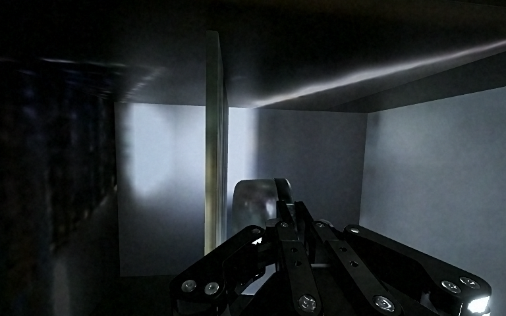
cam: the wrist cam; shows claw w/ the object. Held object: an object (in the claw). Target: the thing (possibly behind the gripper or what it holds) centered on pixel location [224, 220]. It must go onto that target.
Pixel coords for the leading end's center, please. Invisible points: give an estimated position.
(234, 231)
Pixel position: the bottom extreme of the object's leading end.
(232, 285)
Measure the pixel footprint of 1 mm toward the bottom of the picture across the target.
0.9
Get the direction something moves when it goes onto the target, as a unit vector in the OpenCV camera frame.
[-0.99, -0.02, -0.10]
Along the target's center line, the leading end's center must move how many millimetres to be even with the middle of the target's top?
11.7 mm
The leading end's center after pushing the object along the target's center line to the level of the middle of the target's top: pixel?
(223, 231)
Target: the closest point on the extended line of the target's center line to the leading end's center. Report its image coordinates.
(234, 220)
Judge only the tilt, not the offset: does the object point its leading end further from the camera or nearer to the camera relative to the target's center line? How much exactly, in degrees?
Further, 5°
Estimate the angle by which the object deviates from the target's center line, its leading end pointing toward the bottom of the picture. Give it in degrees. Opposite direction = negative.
-1
